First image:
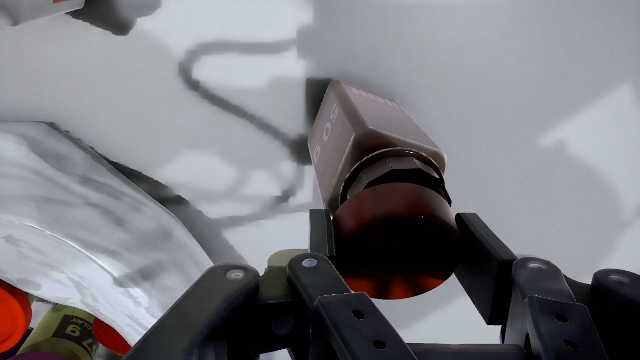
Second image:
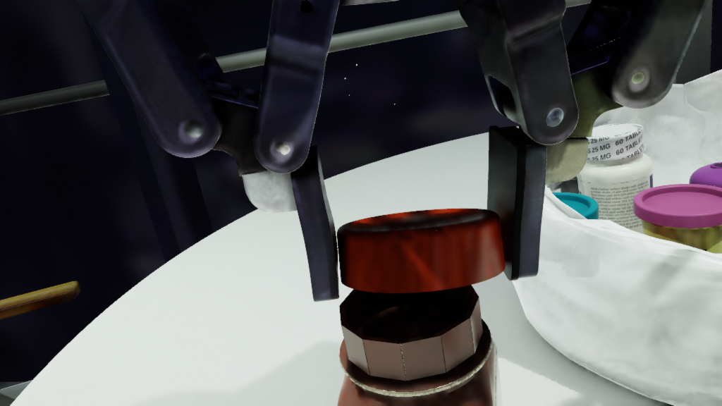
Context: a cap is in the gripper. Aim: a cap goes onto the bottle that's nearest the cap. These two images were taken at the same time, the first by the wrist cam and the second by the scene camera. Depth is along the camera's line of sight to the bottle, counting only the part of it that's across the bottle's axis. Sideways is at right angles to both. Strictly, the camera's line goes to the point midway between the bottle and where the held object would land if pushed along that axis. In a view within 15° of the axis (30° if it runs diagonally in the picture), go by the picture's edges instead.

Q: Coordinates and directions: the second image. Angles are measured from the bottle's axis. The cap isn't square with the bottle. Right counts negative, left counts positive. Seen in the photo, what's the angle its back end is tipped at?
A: -4°
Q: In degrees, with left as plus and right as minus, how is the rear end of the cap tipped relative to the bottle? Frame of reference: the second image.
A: -4°
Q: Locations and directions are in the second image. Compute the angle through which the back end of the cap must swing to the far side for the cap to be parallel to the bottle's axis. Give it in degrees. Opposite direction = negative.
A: -13
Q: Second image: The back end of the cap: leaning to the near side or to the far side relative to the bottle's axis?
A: Far side
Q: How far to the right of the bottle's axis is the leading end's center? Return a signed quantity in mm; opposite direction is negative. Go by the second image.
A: 5
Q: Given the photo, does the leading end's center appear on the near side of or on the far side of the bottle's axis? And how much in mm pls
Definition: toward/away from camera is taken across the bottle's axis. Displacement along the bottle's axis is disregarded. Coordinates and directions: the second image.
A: Far side, 3 mm
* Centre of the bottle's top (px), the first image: [401, 214]
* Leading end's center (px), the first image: [391, 230]
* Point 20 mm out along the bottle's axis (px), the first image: [418, 245]
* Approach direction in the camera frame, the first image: [-0.11, -0.43, 0.90]
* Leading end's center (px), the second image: [421, 271]
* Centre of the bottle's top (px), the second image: [406, 300]
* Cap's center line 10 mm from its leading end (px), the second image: [418, 235]
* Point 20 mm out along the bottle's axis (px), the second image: [395, 233]
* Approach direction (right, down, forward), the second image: [0.18, 0.94, 0.30]
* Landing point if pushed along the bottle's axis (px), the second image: [424, 292]
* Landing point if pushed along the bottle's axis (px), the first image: [386, 220]
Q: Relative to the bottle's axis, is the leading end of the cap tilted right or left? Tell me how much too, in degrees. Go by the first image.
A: Right, 11°
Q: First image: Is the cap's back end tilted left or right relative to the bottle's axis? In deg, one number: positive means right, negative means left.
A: -11
